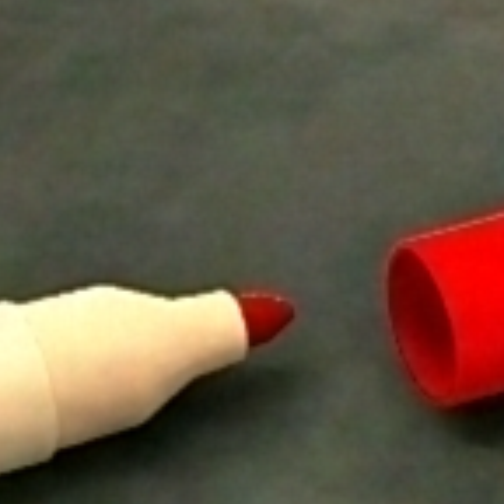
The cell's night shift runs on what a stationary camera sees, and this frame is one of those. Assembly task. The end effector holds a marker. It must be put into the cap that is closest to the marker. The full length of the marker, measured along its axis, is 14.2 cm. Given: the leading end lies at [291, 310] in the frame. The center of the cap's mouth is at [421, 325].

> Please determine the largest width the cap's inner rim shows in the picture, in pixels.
148 px

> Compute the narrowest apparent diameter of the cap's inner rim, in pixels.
55 px

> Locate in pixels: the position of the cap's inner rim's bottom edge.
[440, 396]

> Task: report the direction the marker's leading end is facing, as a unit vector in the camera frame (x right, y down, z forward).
[0.88, -0.25, 0.41]

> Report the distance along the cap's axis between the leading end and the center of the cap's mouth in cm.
0.9 cm

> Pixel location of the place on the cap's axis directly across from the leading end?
[335, 348]

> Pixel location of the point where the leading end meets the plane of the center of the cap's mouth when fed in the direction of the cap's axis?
[375, 287]

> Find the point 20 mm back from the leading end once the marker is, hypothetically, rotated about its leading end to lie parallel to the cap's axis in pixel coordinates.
[87, 364]

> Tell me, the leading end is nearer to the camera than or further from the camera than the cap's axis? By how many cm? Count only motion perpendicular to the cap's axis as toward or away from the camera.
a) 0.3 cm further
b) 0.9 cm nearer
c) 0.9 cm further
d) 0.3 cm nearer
c

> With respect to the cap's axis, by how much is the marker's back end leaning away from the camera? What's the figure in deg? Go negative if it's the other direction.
-2

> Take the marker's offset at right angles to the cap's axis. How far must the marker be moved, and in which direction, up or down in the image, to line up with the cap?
4 mm down

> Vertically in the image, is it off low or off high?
High

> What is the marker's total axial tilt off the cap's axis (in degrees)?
2°
